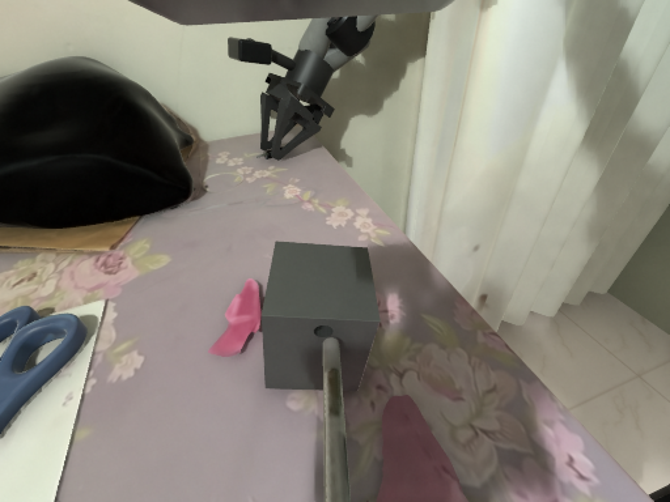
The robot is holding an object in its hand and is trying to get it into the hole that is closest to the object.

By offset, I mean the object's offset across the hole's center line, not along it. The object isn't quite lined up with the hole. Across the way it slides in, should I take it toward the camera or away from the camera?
toward

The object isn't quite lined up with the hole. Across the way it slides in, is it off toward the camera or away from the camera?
away

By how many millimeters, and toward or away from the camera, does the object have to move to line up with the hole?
2.9 mm toward the camera.

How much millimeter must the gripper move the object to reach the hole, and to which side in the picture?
3.7 mm to the left

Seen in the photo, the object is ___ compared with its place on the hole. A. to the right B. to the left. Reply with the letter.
A

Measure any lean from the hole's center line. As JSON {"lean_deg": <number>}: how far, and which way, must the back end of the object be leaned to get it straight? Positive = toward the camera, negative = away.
{"lean_deg": -14}
